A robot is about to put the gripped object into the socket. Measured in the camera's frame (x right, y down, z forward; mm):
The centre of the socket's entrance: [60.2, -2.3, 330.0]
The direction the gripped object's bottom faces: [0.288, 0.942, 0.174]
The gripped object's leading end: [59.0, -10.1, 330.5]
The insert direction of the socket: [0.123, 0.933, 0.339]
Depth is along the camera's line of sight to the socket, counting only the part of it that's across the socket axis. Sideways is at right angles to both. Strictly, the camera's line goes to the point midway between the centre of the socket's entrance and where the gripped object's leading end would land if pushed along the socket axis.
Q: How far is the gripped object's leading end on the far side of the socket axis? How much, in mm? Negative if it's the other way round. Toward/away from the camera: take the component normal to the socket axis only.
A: 3.1

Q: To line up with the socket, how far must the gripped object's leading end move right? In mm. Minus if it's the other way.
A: 0.7

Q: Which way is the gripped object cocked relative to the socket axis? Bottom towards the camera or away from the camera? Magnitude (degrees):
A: 8° towards

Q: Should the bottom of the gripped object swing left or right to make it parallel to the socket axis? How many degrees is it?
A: 11° left
